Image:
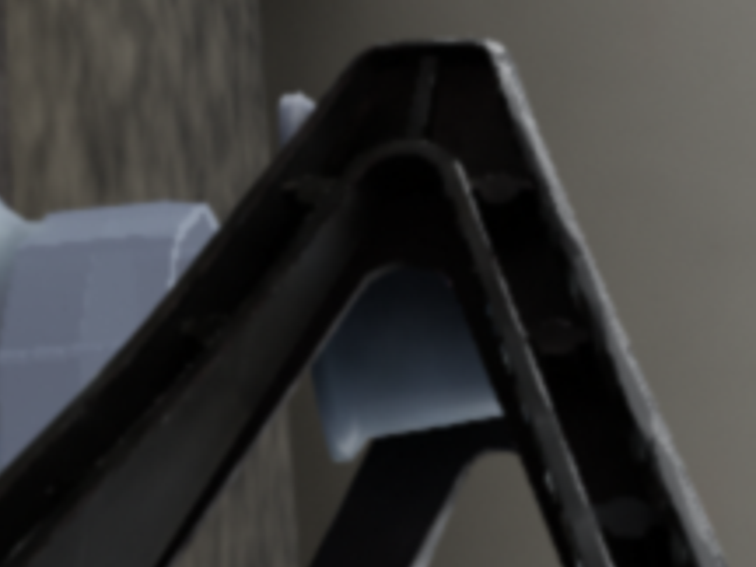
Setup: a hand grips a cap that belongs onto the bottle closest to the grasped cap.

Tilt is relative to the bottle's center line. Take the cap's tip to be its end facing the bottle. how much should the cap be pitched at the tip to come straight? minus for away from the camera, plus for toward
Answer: -6°
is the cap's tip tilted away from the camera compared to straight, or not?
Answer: no
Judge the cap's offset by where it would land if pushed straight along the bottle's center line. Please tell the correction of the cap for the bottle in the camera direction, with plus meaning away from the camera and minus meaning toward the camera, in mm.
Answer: +7.7 mm
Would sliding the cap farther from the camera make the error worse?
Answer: No
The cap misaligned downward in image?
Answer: No
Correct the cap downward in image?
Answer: Yes
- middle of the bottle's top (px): (210, 342)
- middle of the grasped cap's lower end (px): (309, 273)
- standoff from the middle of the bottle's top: 12.2 mm
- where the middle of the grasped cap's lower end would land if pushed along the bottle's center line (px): (186, 285)
